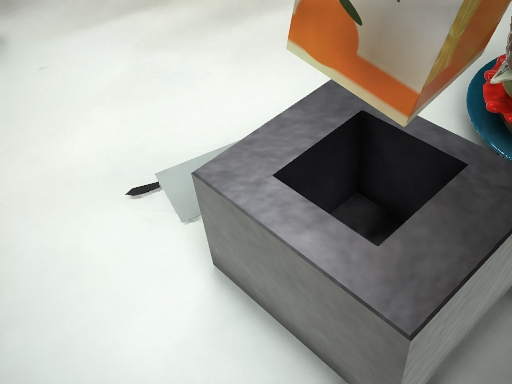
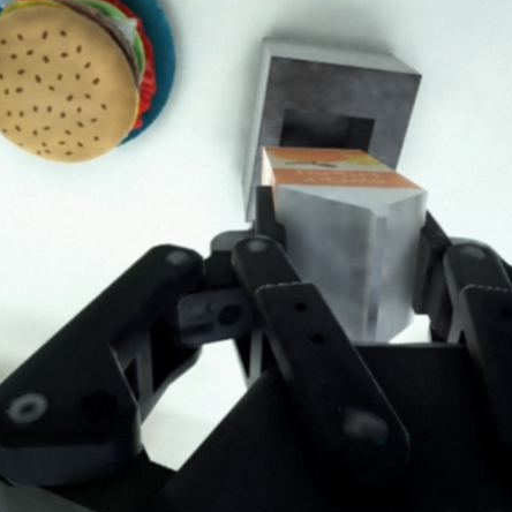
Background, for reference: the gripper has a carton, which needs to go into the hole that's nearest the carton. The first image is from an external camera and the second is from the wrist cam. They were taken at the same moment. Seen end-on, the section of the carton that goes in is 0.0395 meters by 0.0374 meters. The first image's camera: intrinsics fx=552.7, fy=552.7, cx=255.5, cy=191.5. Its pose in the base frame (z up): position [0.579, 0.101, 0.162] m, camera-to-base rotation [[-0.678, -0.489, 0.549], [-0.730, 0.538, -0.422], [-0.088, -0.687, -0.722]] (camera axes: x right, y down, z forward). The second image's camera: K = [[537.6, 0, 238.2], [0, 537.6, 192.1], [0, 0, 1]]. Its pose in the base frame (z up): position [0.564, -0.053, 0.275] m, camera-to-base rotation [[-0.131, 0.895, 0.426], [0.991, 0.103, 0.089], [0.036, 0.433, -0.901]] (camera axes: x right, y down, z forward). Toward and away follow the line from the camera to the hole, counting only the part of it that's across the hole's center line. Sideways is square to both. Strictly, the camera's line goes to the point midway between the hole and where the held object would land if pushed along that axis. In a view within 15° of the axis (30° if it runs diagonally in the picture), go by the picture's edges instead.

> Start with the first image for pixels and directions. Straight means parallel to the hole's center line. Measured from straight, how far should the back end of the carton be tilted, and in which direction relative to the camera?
5°, away from the camera
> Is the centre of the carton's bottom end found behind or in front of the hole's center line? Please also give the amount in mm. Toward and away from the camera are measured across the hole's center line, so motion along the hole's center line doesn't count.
11.2 mm behind
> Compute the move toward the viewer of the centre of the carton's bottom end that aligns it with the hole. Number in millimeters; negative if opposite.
11.2
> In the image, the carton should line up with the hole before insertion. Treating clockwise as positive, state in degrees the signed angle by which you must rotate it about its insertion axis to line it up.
+5°
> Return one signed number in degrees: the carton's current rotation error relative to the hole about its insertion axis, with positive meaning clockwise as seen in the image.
-5
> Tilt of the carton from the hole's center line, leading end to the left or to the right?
left
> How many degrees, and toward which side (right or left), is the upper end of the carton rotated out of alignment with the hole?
13° to the right
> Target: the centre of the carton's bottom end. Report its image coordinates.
[385, 52]
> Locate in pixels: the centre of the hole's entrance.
[369, 170]
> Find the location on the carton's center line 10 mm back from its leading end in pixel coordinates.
[398, 20]
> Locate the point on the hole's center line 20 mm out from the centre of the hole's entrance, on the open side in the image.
[373, 116]
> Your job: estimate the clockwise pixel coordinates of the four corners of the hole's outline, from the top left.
[272, 175], [362, 109], [468, 164], [377, 247]
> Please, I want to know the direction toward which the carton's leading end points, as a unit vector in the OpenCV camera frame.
[-0.11, 0.59, 0.80]
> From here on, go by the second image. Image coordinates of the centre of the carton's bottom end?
[309, 193]
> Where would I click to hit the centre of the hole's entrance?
[322, 154]
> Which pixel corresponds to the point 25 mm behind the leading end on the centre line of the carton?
[318, 208]
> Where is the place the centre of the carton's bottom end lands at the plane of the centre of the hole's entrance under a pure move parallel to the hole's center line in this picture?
[298, 162]
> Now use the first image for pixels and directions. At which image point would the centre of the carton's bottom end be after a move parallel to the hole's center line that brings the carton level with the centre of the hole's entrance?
[377, 145]
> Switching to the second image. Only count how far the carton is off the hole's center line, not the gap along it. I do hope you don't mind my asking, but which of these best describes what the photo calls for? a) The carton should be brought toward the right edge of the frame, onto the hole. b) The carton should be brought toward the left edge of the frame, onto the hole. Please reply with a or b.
a
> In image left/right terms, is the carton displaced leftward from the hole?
Yes
